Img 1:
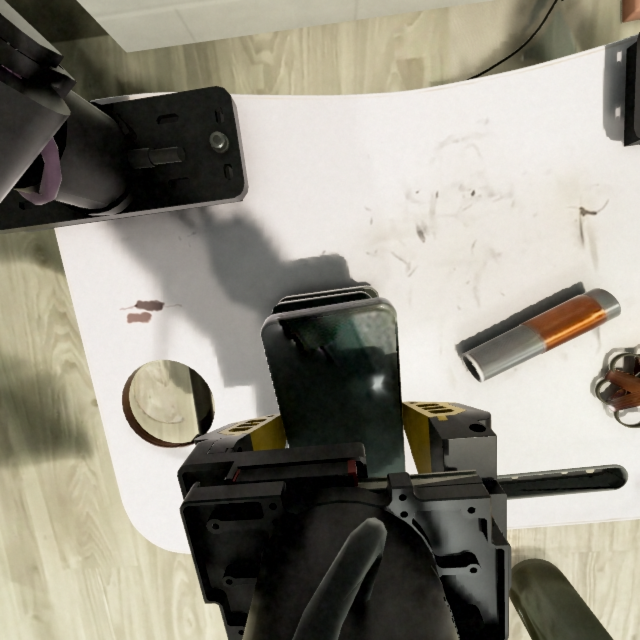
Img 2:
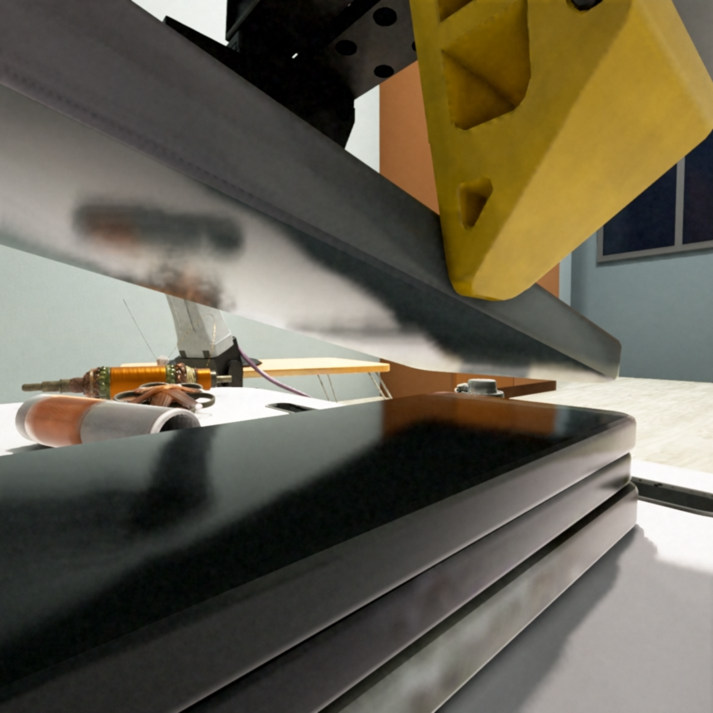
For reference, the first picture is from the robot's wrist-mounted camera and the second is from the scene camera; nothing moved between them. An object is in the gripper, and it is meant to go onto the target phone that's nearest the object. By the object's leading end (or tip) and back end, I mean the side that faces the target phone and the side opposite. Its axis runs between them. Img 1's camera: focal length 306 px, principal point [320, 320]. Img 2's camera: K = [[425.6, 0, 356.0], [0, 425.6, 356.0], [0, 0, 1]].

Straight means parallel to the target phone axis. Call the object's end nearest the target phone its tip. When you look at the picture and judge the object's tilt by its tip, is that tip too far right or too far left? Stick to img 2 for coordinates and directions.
The tip is too far left.
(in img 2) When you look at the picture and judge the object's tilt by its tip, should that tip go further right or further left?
The tip should go further right.
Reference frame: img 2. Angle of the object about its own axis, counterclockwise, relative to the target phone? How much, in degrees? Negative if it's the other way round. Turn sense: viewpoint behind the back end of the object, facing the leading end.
-1
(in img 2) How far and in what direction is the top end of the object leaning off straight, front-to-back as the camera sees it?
9° away from the camera
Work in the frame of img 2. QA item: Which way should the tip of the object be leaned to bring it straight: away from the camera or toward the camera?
The tip should be leaned 9° away from the camera.
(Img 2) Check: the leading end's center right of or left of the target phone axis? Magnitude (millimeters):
left, 6.2 mm
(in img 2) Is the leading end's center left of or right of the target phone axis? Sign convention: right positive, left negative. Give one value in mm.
-6.2
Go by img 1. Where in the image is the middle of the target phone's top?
[336, 402]
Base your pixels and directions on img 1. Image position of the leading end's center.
[342, 413]
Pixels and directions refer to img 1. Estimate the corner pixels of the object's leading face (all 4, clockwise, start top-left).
[260, 312], [392, 294], [403, 489], [305, 498]
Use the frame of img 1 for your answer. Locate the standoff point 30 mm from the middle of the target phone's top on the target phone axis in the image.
[337, 422]
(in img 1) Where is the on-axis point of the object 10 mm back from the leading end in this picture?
[342, 423]
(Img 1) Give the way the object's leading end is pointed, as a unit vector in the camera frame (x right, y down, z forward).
[0.01, -0.40, 0.92]
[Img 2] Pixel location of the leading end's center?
[334, 317]
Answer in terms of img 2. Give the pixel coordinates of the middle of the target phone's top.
[362, 434]
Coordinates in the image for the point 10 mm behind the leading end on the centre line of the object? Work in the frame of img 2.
[342, 276]
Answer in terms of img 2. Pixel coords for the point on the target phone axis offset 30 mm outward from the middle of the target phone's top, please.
[361, 304]
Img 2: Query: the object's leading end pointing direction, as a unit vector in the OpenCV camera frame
[-0.18, 0.98, -0.11]
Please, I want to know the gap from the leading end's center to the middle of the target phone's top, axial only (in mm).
27.0 mm
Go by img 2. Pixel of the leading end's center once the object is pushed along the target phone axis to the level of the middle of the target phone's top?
[335, 434]
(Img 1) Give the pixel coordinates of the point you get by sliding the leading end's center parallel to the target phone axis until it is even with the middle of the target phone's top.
[341, 396]
